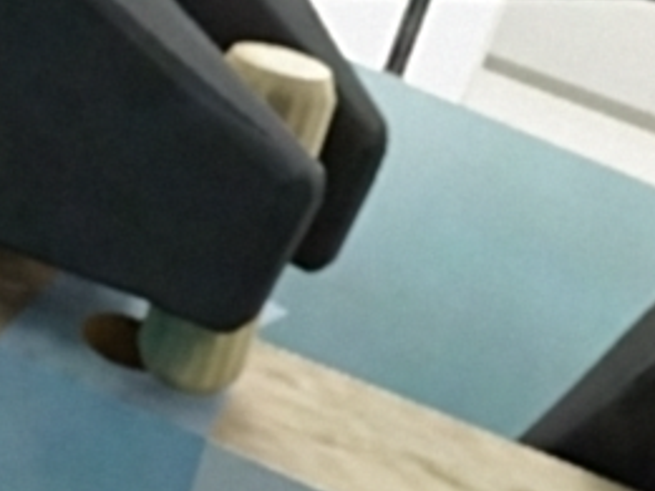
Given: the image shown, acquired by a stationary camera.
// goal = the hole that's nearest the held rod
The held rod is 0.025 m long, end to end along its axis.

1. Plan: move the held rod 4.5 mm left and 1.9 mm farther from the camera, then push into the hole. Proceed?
Yes. It's already straight, so go ahead.
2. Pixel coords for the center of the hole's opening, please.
(131, 341)
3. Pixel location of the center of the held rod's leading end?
(185, 370)
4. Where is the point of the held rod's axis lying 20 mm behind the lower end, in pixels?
(261, 125)
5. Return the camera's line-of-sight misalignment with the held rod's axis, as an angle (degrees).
60 degrees
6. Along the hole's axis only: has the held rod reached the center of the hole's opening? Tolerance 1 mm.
Yes
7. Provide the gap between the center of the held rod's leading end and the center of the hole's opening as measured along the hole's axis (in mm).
0.3 mm
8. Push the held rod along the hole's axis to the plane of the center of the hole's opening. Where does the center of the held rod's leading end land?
(184, 374)
